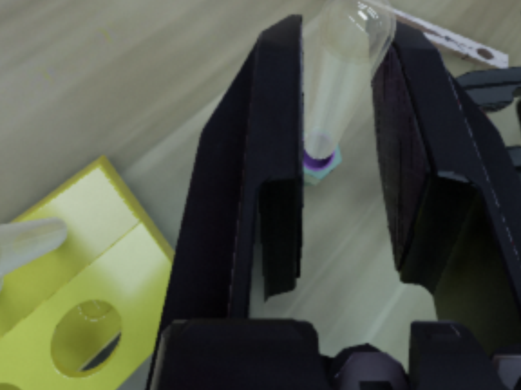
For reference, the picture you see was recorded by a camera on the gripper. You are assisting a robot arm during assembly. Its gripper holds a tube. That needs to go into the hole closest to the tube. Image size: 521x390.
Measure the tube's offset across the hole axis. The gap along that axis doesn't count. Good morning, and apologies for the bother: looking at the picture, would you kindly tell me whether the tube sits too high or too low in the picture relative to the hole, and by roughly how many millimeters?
Too high, by 2 mm
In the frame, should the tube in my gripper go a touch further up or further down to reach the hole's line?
down
